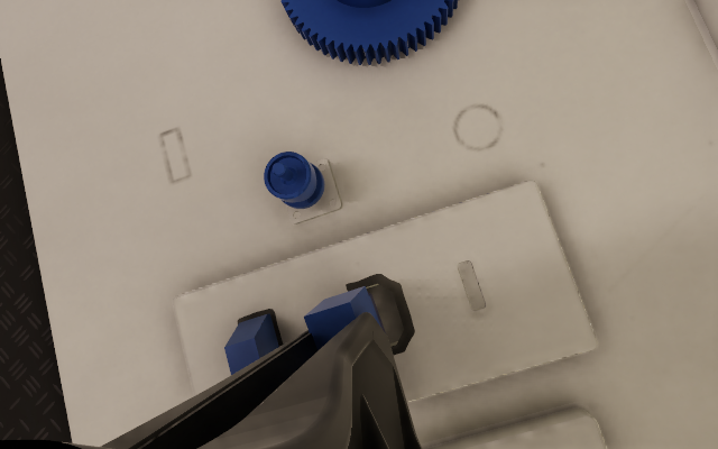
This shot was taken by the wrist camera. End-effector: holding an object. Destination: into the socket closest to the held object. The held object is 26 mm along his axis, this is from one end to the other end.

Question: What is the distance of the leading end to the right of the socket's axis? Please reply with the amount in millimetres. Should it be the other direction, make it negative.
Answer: -4.0

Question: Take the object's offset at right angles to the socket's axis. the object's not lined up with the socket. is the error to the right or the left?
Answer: to the left

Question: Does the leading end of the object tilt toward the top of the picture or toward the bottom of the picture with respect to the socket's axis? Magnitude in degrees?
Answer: Can't tell exactly from this view: somewhere between 18° up and 20° down. A closer look or another angle would help.

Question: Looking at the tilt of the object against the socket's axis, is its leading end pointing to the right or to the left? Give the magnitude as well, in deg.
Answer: Hard to tell from this view: probably between 1° left and 37° right. A closer look or another angle would help.

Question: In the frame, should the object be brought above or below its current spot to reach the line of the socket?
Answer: Above

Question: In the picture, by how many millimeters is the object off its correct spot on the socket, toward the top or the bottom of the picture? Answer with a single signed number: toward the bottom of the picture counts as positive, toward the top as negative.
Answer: +0.7 mm

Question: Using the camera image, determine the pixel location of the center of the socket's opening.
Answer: (382, 315)

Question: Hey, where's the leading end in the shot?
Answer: (366, 318)

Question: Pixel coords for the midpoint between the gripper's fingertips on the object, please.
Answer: (345, 333)

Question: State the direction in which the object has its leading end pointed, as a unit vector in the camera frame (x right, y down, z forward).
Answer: [0.24, -0.11, 0.97]

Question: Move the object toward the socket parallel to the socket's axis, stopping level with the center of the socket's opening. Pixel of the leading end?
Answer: (368, 317)
